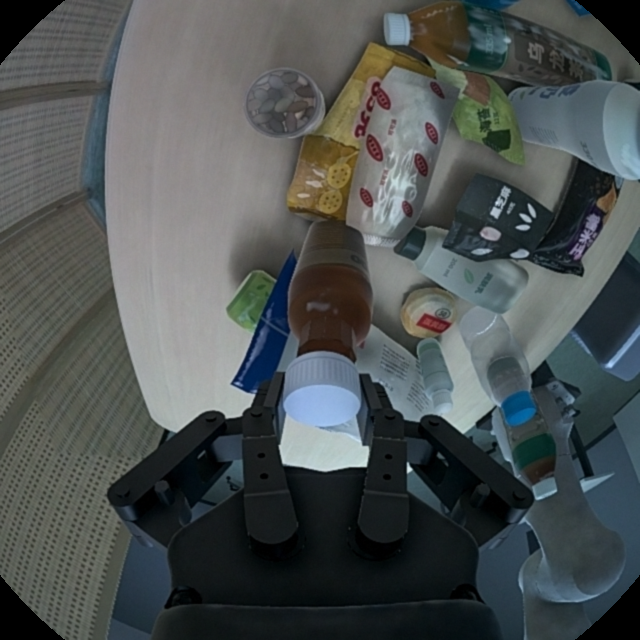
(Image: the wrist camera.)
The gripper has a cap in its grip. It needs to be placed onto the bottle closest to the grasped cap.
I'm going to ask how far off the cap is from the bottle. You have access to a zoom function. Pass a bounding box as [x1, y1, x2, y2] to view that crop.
[280, 320, 400, 440]
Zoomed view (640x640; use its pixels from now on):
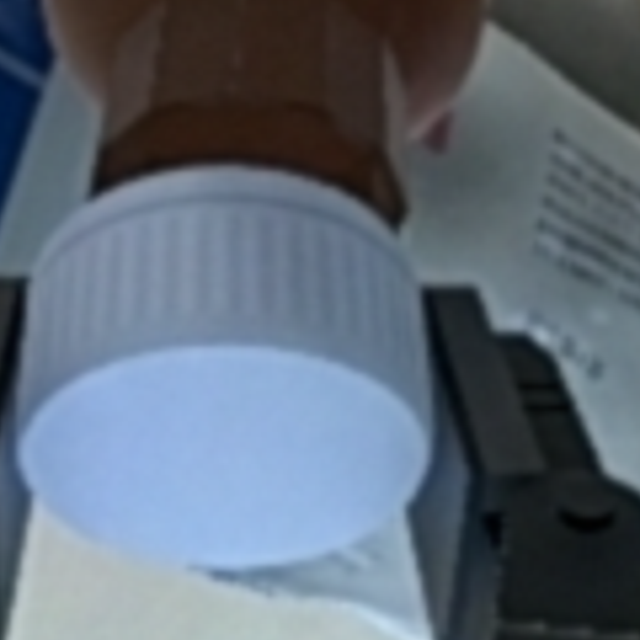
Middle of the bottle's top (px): (245, 210)
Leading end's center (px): (223, 295)
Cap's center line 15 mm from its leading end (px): (224, 417)
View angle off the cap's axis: 50°
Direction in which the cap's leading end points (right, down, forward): [0.00, -0.62, 0.78]
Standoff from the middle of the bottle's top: 8.9 mm
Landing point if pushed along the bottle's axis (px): (230, 230)

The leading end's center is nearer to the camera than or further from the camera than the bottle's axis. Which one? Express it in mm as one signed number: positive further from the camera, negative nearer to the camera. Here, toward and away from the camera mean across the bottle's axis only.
3.3
